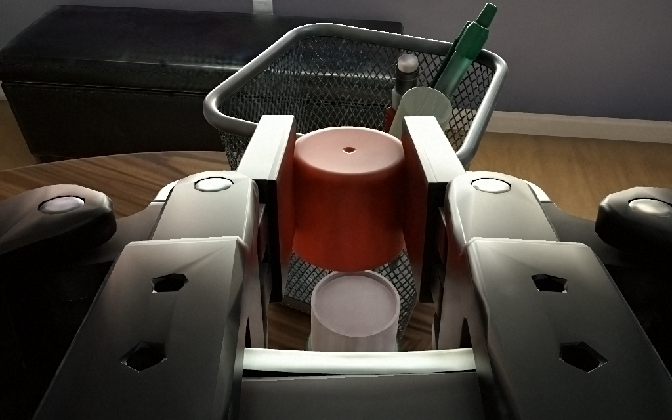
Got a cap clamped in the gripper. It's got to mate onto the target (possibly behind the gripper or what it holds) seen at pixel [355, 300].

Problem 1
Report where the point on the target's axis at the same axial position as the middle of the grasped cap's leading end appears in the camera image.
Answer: (360, 226)
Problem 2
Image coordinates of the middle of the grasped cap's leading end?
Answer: (346, 236)
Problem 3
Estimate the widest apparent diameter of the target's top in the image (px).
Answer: 90 px
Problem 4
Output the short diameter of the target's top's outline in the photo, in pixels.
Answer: 69 px
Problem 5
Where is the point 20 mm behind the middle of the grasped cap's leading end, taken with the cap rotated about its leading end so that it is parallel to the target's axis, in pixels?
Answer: (350, 163)
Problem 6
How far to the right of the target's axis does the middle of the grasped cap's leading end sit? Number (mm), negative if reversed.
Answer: -2.9
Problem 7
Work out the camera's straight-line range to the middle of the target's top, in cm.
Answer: 14.5 cm
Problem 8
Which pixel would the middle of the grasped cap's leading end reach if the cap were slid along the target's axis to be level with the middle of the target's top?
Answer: (343, 311)
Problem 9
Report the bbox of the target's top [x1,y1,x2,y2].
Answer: [310, 267, 400, 337]
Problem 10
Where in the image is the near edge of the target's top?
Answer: (354, 337)
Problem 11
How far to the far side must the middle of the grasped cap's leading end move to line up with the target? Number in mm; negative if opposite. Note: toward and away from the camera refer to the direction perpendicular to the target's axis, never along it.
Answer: 3.8
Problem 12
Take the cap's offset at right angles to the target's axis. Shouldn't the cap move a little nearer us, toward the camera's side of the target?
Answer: No
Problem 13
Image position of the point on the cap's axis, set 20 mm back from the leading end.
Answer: (349, 156)
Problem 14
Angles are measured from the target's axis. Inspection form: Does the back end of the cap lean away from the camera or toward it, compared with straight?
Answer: The back end leans 8° away from the camera.
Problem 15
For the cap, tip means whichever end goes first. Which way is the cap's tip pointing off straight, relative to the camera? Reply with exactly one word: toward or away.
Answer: toward
